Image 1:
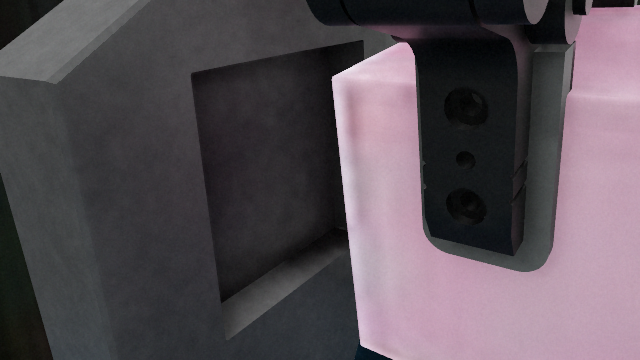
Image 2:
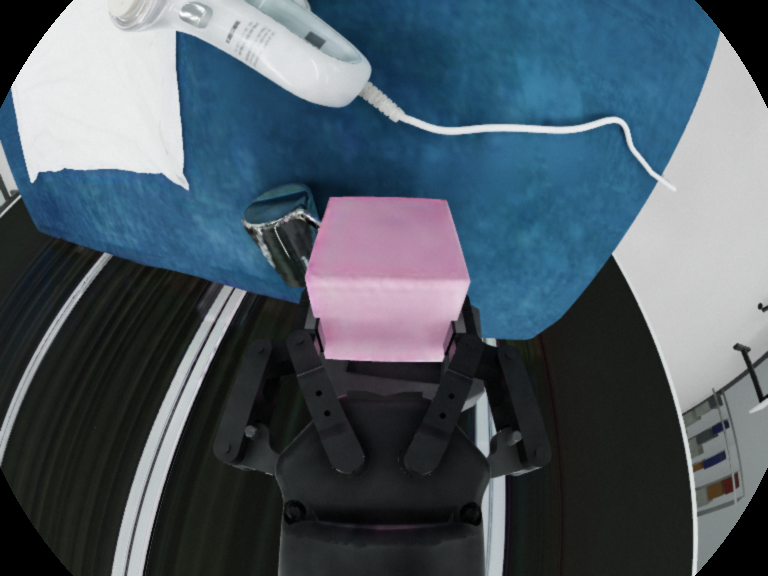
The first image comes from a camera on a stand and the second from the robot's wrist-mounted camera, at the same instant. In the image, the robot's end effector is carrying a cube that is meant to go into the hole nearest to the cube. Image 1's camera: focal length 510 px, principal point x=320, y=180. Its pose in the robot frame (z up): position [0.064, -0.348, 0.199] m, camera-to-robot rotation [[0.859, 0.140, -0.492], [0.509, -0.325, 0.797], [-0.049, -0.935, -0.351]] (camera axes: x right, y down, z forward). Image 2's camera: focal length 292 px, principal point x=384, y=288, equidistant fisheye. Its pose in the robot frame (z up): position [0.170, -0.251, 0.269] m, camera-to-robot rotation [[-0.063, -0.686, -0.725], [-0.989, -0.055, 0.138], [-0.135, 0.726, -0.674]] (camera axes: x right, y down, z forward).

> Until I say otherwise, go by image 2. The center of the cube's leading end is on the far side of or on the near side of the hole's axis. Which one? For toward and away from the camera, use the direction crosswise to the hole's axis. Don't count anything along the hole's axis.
near side

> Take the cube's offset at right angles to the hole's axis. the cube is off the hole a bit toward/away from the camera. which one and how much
toward, 4.3 mm

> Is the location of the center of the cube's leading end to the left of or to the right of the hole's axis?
left

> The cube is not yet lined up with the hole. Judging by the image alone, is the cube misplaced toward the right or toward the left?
Toward the left

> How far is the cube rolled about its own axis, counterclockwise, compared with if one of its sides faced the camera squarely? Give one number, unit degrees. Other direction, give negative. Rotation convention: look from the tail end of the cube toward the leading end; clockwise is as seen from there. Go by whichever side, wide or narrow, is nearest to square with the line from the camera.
2

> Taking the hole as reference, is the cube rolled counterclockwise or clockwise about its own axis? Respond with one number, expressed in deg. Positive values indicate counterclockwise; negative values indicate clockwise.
7

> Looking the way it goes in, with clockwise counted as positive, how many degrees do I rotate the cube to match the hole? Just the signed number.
+7

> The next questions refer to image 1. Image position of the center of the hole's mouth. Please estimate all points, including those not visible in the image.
x=301, y=175

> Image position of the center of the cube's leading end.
x=416, y=165

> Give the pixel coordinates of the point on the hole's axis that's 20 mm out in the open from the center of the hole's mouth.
x=361, y=187

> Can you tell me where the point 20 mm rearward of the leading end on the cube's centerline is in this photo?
x=491, y=178

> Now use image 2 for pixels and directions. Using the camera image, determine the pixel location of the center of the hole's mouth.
x=398, y=337

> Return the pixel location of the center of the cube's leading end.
x=384, y=316

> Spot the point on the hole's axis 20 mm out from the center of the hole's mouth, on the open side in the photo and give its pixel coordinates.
x=400, y=322

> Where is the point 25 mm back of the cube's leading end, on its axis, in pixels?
x=385, y=290

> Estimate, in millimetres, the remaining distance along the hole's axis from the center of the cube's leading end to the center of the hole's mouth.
30.8 mm

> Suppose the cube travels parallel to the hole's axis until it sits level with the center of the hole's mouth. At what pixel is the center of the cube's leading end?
x=383, y=341

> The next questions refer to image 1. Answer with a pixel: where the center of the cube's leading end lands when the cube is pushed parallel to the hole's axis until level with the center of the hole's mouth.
x=322, y=149
